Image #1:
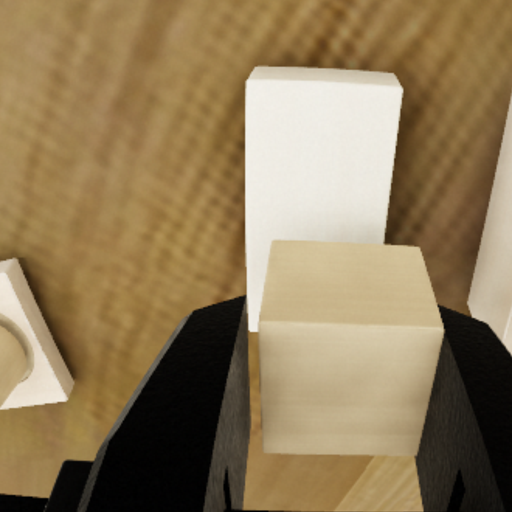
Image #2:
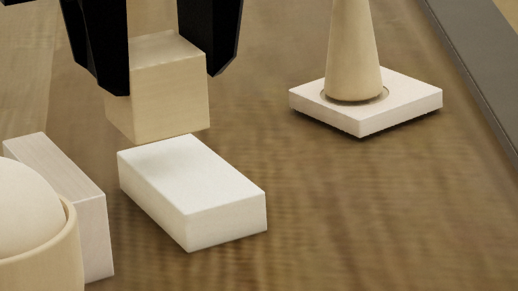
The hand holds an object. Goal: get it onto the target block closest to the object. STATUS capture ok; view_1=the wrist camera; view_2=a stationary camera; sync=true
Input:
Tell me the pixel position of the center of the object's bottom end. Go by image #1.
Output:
(341, 303)

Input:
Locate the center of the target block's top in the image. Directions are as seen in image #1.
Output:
(315, 220)

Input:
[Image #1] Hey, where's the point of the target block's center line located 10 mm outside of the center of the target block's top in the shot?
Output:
(315, 242)

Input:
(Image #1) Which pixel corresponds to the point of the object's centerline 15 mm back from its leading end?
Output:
(343, 349)

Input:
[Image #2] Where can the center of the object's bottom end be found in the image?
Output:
(157, 123)

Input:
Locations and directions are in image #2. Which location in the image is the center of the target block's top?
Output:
(187, 170)

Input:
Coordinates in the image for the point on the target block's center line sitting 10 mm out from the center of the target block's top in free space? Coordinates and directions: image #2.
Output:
(185, 144)

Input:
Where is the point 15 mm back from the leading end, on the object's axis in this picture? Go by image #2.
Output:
(154, 83)

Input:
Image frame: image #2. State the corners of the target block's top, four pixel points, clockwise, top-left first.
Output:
(115, 151), (191, 132), (266, 191), (184, 214)

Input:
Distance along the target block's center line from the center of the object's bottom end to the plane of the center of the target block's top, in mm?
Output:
15.6 mm

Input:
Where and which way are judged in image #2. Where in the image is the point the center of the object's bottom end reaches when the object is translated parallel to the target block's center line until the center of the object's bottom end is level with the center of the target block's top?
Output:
(161, 163)

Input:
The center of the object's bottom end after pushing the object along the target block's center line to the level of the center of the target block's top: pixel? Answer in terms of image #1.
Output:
(338, 264)

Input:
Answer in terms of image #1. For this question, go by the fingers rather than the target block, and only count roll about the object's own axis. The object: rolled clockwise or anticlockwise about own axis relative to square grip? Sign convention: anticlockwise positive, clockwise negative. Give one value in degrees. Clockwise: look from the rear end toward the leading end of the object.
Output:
0

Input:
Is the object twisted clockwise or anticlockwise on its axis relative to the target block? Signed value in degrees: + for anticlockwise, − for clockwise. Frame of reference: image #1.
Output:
0

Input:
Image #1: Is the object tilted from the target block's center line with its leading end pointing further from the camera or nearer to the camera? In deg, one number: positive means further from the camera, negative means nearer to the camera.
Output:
1

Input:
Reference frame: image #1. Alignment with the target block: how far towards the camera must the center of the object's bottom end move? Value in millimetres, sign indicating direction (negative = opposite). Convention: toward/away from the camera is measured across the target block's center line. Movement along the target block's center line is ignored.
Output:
11.0

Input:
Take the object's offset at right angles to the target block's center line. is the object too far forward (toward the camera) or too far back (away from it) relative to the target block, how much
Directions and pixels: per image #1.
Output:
too far back, 11.0 mm
